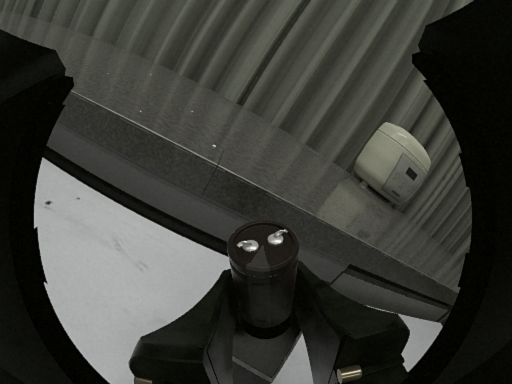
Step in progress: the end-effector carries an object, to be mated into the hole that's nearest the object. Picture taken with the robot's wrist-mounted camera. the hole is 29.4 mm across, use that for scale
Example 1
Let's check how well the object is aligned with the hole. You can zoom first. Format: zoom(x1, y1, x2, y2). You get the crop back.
zoom(180, 210, 350, 380)
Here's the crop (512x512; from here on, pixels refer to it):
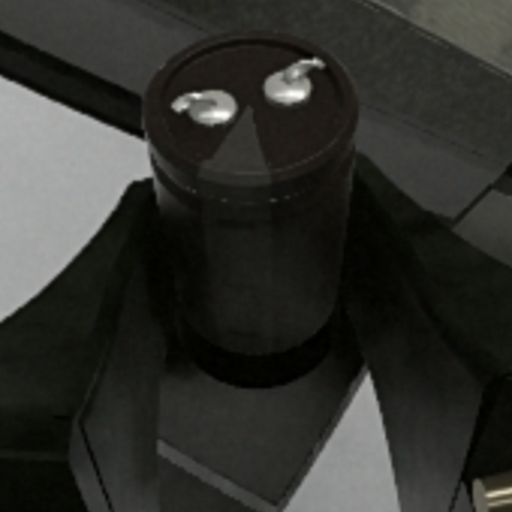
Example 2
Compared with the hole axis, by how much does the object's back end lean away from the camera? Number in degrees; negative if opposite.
7
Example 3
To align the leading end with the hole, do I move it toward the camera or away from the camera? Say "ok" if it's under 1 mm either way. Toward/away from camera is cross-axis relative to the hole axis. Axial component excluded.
toward
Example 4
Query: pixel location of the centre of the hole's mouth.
(257, 313)
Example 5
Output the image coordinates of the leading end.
(257, 287)
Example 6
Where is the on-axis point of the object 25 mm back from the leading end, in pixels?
(254, 207)
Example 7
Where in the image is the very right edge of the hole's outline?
(339, 305)
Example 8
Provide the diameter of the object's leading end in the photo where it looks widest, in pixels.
159
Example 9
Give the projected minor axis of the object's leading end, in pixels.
132
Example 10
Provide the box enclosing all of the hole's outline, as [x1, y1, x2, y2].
[175, 242, 340, 389]
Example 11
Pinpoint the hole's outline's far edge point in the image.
(253, 242)
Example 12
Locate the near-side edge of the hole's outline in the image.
(262, 389)
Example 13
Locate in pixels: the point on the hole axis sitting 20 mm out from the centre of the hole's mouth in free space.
(254, 267)
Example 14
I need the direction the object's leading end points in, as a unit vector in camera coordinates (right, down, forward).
[0.05, 0.84, 0.53]
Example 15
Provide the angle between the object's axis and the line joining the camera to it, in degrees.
30
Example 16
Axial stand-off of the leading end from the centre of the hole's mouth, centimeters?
0.3 cm
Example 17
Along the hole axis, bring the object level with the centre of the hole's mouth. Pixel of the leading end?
(258, 293)
